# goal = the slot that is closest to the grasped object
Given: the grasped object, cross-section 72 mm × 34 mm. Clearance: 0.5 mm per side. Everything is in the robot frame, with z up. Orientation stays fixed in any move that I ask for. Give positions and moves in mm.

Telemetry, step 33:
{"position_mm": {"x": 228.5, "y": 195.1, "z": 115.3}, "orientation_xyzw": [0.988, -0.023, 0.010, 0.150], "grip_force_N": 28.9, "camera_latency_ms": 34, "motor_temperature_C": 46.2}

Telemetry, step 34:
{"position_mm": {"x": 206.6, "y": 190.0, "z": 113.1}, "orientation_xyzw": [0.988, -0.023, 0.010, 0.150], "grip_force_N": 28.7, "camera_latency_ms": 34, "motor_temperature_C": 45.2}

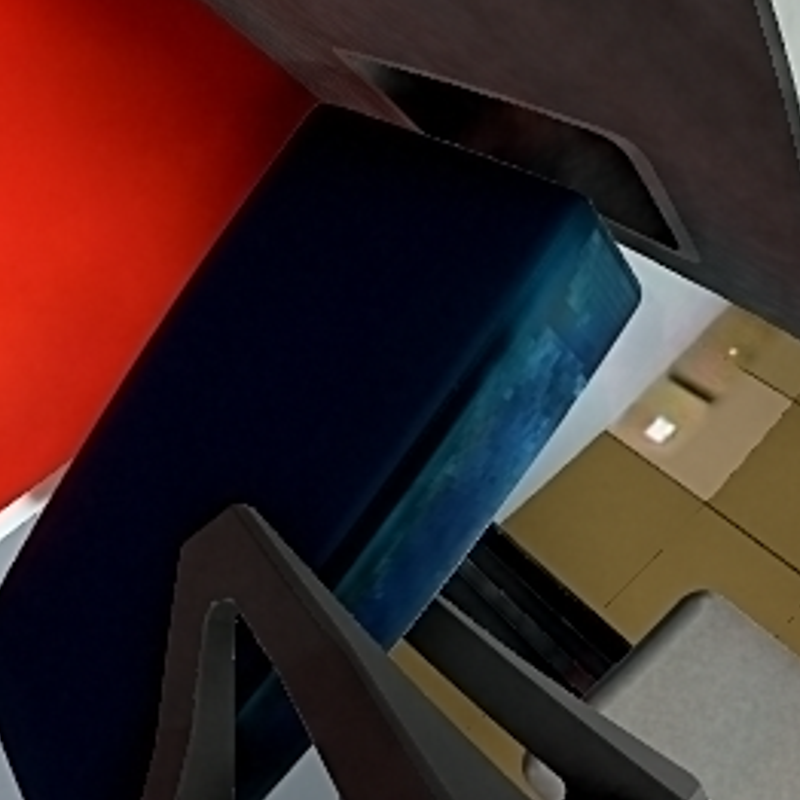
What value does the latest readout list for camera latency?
34 ms
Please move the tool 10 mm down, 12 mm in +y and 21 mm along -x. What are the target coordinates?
{"x": 185.6, "y": 202.0, "z": 103.1}
